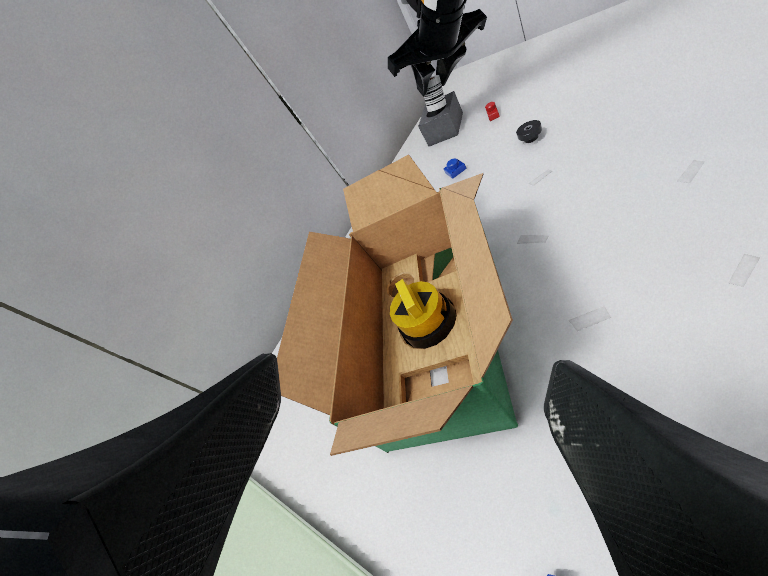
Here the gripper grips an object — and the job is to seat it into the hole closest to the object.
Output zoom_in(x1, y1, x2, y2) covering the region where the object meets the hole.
zoom_in(390, 50, 490, 150)
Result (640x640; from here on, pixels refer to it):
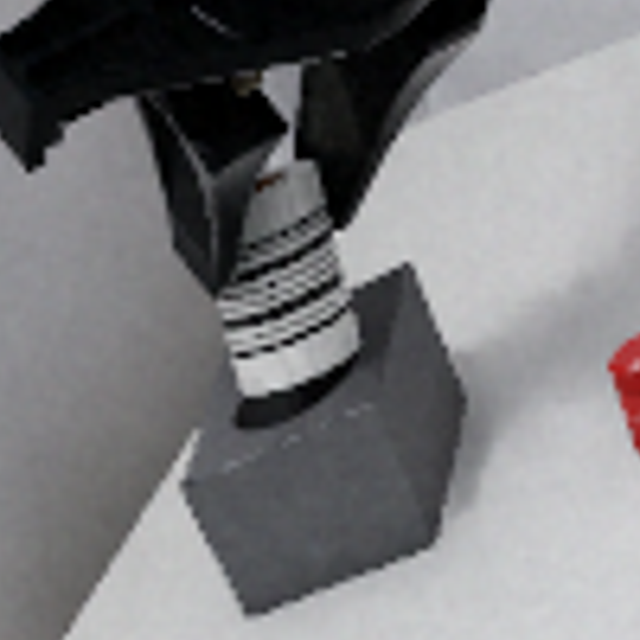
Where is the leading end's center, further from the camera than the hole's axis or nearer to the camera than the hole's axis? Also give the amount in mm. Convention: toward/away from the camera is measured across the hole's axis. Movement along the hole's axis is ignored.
Unclear from this view: somewhere between 21.0 mm nearer and 1.0 mm nearer. I'd look again from closer, or from another side.
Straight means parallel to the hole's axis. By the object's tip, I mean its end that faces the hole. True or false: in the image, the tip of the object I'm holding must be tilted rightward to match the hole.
True
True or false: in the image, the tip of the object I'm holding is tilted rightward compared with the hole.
False
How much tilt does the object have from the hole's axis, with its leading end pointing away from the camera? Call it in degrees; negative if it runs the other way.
-9
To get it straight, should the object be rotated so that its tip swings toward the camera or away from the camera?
Away from the camera
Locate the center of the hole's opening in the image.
(295, 385)
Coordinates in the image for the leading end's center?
(300, 367)
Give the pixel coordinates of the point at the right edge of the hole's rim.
(358, 346)
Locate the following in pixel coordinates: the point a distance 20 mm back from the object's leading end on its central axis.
(280, 291)
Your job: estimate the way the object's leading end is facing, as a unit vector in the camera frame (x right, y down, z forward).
[0.37, 0.73, 0.58]
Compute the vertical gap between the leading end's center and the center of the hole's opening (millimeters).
5.0
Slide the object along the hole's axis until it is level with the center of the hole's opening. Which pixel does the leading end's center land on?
(308, 383)
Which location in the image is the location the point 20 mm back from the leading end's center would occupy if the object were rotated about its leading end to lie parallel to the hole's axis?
(270, 299)
